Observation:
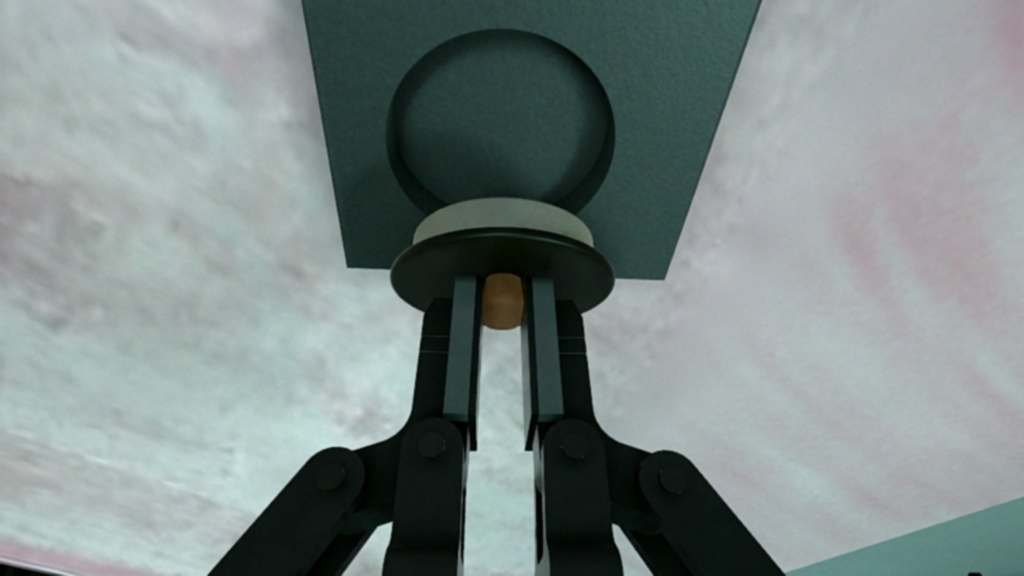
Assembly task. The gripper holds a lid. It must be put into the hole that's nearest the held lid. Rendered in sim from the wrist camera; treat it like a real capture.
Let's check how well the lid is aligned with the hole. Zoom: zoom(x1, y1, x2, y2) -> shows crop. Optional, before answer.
zoom(290, 0, 770, 480)
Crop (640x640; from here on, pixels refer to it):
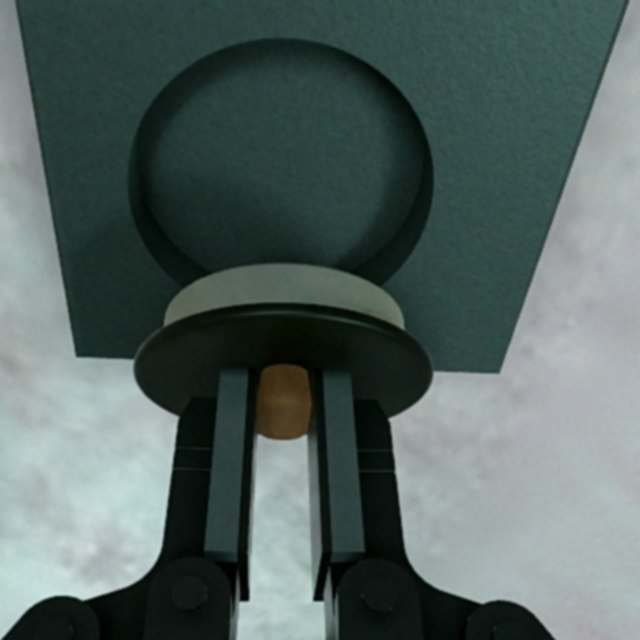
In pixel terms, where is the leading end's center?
(284, 326)
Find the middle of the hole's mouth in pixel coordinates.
(281, 199)
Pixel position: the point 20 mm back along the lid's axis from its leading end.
(283, 416)
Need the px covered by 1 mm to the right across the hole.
5.0
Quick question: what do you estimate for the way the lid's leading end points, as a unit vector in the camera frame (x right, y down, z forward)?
[0.00, -0.92, 0.40]
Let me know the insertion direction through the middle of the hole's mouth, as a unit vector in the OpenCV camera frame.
[-0.02, -0.67, 0.74]
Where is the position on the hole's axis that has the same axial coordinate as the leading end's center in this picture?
(282, 233)
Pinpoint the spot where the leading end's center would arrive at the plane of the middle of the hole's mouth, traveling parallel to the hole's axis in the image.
(283, 290)
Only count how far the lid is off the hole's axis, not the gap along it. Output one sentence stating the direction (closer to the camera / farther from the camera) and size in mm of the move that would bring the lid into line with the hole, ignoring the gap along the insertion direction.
Move it 22 mm closer to the camera.
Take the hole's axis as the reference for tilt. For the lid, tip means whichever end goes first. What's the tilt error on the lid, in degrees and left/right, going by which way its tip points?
2° right
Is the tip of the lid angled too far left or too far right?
Too far right
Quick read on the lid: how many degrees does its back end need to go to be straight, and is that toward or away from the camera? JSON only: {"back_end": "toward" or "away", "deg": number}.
{"back_end": "toward", "deg": 24}
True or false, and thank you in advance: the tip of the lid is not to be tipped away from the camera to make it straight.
False
